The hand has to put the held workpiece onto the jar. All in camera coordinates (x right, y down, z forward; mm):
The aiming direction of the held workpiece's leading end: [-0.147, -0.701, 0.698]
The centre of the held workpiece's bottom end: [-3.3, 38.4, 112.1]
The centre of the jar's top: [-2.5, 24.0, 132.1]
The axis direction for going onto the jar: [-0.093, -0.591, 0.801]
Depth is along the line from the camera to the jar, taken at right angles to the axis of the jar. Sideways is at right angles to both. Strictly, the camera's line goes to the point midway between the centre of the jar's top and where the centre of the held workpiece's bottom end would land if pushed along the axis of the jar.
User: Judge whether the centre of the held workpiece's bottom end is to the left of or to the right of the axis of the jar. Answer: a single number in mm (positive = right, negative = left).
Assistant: -3.0
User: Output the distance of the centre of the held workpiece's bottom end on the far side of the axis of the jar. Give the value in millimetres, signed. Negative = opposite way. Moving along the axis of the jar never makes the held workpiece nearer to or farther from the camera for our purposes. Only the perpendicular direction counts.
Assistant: -0.4
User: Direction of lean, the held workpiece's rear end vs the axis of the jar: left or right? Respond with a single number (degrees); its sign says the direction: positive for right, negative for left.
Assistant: 3
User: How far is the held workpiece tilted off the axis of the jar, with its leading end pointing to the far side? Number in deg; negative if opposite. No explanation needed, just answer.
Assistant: -9
